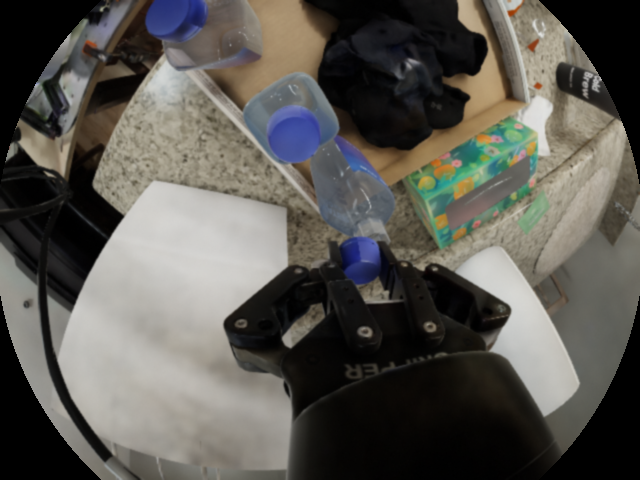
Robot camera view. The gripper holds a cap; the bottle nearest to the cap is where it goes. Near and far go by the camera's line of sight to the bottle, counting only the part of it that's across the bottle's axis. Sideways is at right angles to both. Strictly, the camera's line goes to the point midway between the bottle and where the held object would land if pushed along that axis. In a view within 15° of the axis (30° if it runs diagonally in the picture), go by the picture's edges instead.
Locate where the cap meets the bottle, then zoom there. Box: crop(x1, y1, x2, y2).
crop(280, 200, 410, 330)
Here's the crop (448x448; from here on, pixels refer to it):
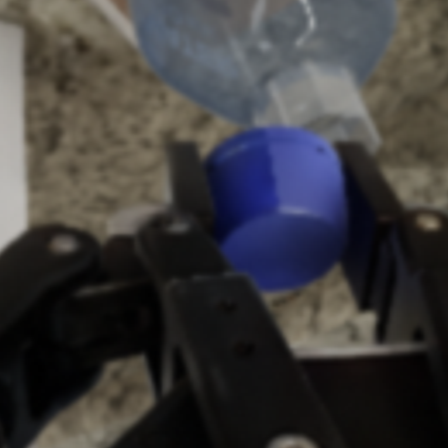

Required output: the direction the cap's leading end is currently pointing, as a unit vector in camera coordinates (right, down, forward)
[0.00, -0.68, 0.74]

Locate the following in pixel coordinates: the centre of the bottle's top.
(326,151)

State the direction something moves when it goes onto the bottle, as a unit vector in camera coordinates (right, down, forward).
[-0.10, -0.67, 0.73]

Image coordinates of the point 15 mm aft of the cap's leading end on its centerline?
(276,229)

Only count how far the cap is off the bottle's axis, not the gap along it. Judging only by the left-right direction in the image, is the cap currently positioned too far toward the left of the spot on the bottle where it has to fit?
Yes

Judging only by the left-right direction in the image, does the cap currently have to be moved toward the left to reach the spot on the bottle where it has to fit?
No

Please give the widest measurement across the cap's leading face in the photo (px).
145

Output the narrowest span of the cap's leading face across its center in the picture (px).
100

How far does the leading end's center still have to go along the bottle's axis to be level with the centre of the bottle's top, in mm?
4.5 mm

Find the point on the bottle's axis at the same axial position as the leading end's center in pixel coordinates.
(332,166)

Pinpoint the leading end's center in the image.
(268,177)

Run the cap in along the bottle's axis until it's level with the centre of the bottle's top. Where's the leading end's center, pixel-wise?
(263,162)
